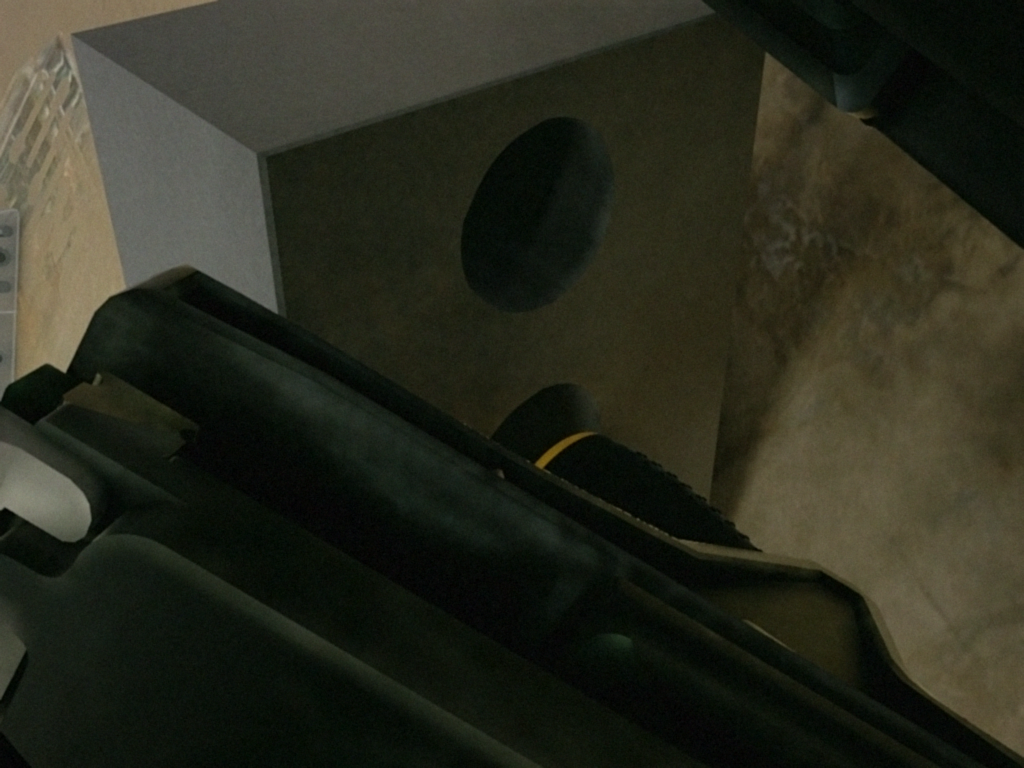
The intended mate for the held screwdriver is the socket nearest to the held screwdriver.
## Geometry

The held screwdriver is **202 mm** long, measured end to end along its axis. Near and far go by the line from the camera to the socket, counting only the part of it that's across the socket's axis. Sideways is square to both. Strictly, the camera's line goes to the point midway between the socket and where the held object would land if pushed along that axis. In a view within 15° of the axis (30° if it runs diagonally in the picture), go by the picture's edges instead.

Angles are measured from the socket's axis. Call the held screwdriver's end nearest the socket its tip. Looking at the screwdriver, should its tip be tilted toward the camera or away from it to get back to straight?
away
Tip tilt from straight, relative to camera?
10.2° toward the camera.
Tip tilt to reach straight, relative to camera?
10.2° away from the camera.
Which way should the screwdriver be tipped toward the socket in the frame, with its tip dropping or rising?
dropping
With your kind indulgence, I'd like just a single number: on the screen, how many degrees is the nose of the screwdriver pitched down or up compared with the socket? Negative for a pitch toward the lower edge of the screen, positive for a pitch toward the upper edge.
+6.7°
